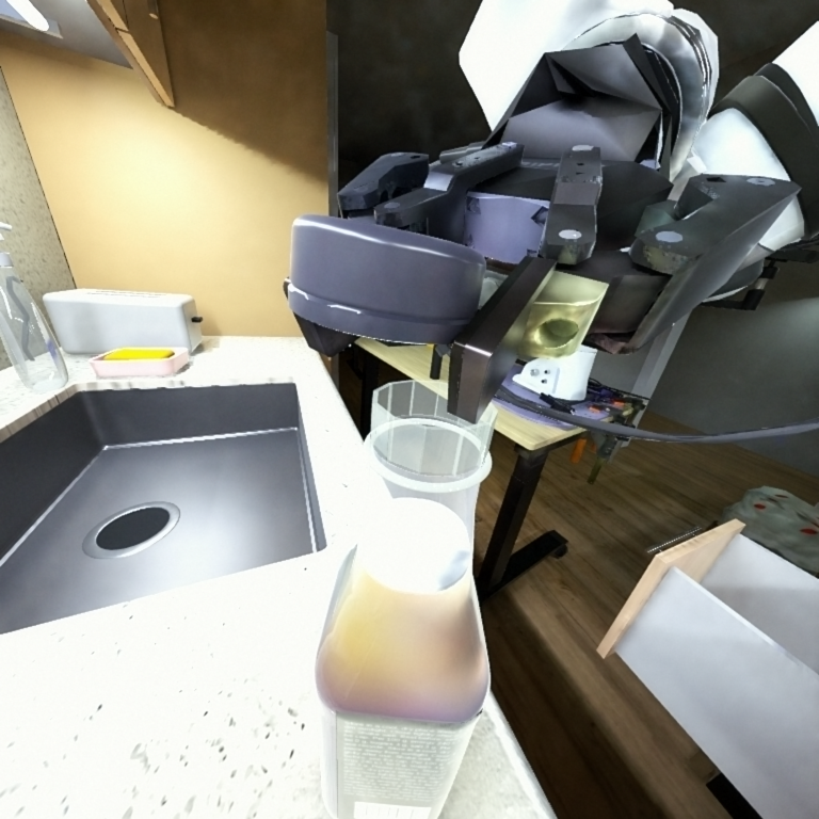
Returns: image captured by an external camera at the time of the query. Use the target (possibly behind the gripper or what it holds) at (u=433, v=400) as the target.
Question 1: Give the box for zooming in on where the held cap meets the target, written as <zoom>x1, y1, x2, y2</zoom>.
<zoom>110, 160, 520, 570</zoom>
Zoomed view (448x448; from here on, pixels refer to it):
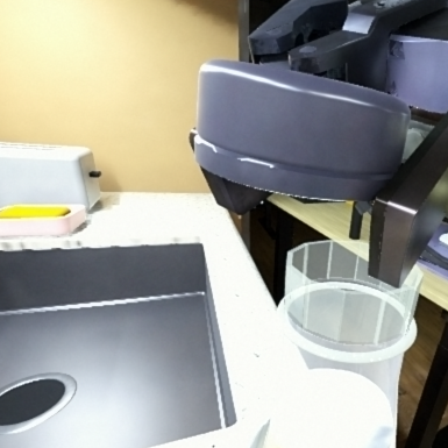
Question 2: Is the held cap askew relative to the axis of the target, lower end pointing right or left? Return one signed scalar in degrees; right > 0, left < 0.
-5
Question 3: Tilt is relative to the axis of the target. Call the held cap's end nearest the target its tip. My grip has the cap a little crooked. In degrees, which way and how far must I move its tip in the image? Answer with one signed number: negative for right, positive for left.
-5°
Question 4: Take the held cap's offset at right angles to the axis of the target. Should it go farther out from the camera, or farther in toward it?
Farther out from the camera, 8 mm.
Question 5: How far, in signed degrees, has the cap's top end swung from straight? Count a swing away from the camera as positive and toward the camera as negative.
-4°
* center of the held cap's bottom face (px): [301, 170]
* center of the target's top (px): [353, 262]
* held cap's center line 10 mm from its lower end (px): [308, 117]
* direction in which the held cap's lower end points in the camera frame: [-0.17, 0.87, 0.46]
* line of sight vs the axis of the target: 68°
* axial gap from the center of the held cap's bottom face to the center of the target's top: 22 mm
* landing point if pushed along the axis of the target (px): [295, 268]
